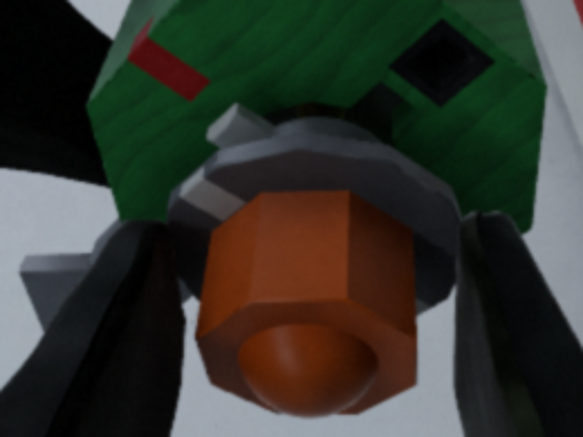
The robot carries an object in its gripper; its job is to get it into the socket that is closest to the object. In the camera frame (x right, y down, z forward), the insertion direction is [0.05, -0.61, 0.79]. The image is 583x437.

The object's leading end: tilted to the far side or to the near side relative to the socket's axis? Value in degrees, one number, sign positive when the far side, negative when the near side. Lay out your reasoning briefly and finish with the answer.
Leading end at (319, 168)
30 mm back along its center line: (309, 348)
If it were straight, that would be at (311, 330)
The difference has a component of 19.7 px to the far side
At about 5.36 px/mm, that's 19.7 / 5.36 = 3.7 mm
Its rear end leans asin(3.7 / 30) = 7° that way, so its leading end points to the near side
Final answer: -7
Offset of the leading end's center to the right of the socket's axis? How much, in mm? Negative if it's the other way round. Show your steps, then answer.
Leading end at (319, 168), socket at (318, 170)
Gap along the axis ≈ 3.5 mm
Pushed straight in, it lands at (319, 153)
Its miss has a component of 1.0 px right
Scale that way ≈ 6.62 px/mm
Offset = 1.0 / 6.62 = 0.2 mm
Final answer: 0.2
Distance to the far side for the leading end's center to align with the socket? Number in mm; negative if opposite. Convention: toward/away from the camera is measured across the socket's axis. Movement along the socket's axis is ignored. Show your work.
Leading end at (319, 168), socket at (318, 170)
Gap along the axis ≈ 3.5 mm
Pushed straight in, it lands at (319, 153)
Its miss has a component of 16.8 px to the near side
Scale that way ≈ 5.11 px/mm
Offset = 16.8 / 5.11 = 3.3 mm
Final answer: 3.3
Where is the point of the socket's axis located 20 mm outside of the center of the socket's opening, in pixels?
(313, 266)
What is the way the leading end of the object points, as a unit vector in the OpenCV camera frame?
[0.06, -0.70, 0.71]
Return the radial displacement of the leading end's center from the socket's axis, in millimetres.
3.3
